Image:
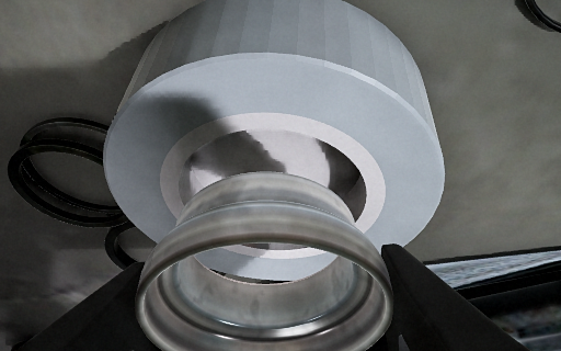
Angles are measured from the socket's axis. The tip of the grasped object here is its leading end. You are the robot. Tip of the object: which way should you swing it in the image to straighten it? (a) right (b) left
a
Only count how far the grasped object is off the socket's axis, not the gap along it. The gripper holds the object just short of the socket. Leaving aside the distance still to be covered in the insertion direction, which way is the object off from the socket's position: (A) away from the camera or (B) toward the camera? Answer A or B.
B
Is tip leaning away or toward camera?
away
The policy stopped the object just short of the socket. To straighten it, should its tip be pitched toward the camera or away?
Its tip should be pitched toward the camera.
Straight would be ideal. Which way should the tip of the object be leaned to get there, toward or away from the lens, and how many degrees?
Toward the lens, 5.7°
